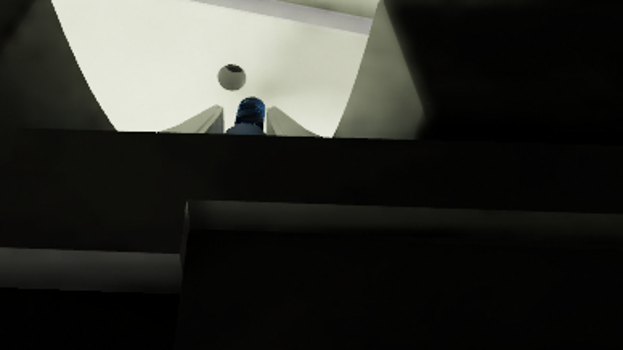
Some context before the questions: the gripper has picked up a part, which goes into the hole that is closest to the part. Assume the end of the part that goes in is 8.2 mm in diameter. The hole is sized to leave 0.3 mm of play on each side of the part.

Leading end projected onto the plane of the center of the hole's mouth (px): [253, 94]
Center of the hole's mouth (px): [231, 77]
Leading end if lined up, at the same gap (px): [228, 90]
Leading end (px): [251, 108]
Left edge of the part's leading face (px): [238, 105]
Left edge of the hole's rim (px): [217, 75]
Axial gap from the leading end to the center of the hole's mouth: 9 mm

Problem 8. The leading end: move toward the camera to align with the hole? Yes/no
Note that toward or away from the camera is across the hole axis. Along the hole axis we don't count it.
Yes

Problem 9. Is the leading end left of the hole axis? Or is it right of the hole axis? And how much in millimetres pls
8 mm right
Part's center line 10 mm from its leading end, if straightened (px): [249, 125]
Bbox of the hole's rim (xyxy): [217, 64, 246, 90]
